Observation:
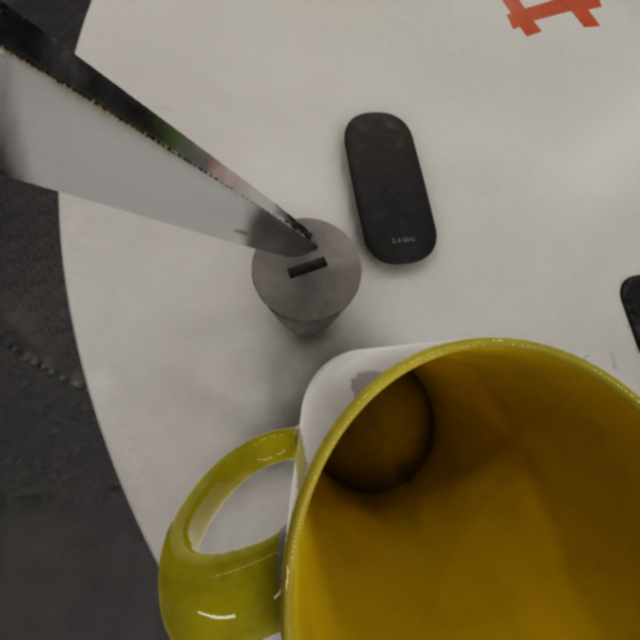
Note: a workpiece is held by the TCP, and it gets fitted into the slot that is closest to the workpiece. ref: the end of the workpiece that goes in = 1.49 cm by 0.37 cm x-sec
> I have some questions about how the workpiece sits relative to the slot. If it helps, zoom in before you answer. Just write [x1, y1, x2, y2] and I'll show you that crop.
[150, 10, 460, 320]
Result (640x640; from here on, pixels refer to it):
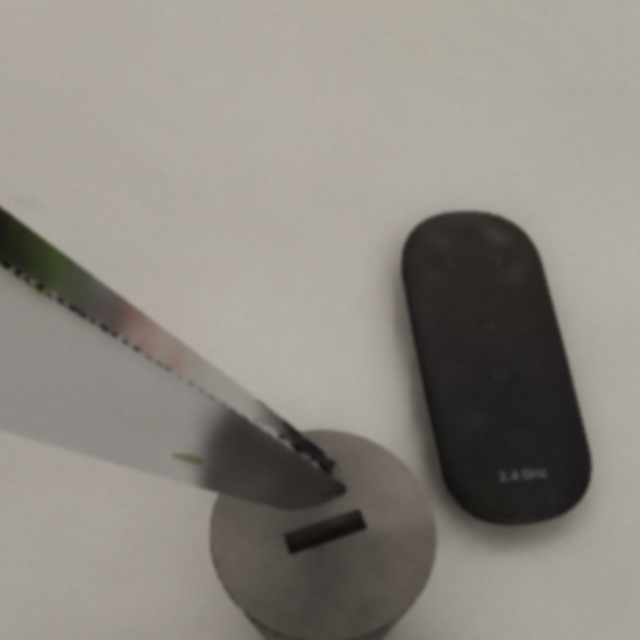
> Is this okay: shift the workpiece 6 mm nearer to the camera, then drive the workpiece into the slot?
Not yet. Swing the workpiece's upper end 23° to the right and 18° further from the camera, pivoting on its bottom. Twist it 9° anticlockwise, as seen from its upper end. Then make that move, and guide it straight in.
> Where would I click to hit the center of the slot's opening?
(325, 531)
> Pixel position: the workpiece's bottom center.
(323, 494)
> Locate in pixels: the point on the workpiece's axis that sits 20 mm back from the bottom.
(266, 468)
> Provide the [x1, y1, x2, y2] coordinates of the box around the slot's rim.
[282, 508, 367, 555]
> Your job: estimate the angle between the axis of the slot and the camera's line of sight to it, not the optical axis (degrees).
23
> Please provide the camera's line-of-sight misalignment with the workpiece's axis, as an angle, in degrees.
25
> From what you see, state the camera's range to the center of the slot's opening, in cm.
8.3 cm
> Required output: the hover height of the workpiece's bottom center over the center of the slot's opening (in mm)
4
